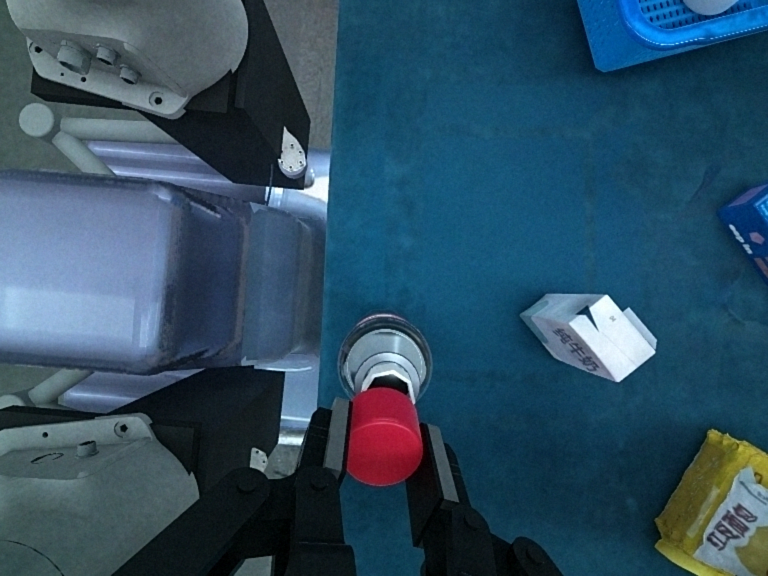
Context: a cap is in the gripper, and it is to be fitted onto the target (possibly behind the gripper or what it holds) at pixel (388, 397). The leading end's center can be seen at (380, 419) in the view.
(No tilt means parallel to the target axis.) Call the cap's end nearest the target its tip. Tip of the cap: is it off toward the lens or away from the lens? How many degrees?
Toward the lens, 19°
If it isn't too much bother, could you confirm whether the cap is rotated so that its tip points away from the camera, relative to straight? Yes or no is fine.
No
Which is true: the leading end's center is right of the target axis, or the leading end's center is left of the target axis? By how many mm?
3.8 mm left
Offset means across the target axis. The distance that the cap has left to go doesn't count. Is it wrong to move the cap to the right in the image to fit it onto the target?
No
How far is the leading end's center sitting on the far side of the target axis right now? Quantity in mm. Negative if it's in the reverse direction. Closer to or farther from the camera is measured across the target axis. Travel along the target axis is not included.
4.4
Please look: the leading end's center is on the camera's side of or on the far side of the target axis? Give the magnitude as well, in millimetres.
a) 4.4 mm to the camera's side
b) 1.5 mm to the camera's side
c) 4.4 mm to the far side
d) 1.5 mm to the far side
c
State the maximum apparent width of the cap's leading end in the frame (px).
73
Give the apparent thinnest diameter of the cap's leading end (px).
61
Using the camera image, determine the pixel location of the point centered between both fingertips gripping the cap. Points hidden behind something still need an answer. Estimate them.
(379, 440)
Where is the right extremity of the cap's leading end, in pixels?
(417, 416)
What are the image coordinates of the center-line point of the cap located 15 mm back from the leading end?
(381, 445)
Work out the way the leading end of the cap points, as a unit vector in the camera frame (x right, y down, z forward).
[-0.03, -0.31, 0.95]
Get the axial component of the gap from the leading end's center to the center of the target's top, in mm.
15.7
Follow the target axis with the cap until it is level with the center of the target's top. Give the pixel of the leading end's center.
(380, 407)
